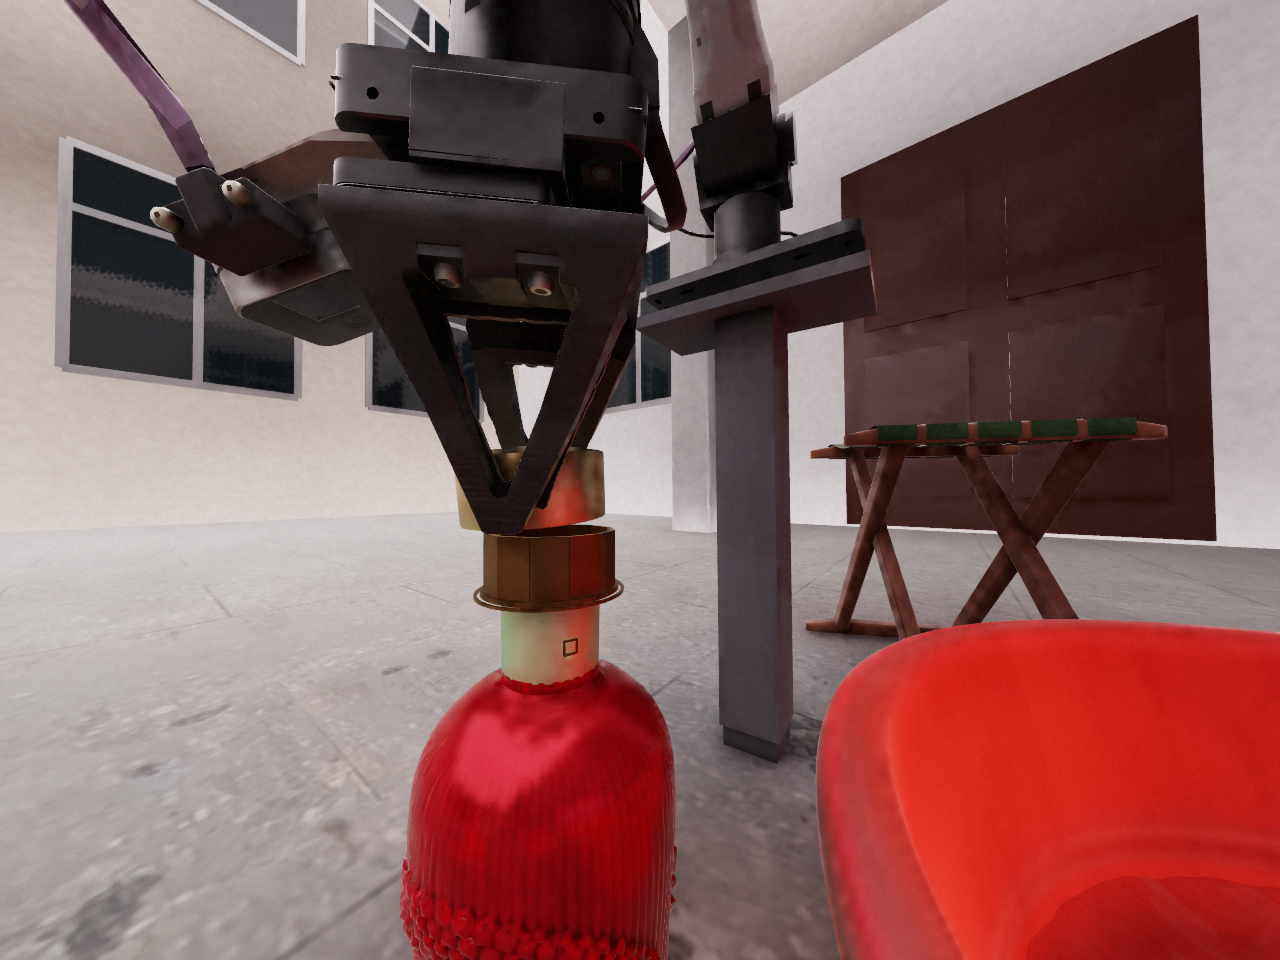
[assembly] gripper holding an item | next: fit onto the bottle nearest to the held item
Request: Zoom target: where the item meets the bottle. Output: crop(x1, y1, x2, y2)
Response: crop(390, 430, 640, 680)
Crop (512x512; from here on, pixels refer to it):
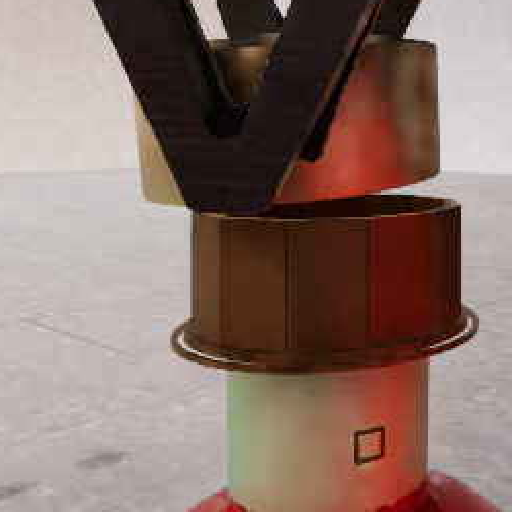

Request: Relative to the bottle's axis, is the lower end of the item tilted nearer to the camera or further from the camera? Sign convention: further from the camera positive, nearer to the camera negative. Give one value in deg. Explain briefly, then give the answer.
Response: If it were straight, the item would be seen about 86° from end-on
It's seen about 83° from end-on
Its back end leans 86 - 83 = 3° nearer to the camera, so its lower end points further from the camera
So: +3
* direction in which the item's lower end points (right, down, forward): [0.06, 1.00, 0.04]
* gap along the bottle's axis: 3.2 mm
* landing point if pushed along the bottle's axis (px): [299, 201]
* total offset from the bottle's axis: 7.3 mm
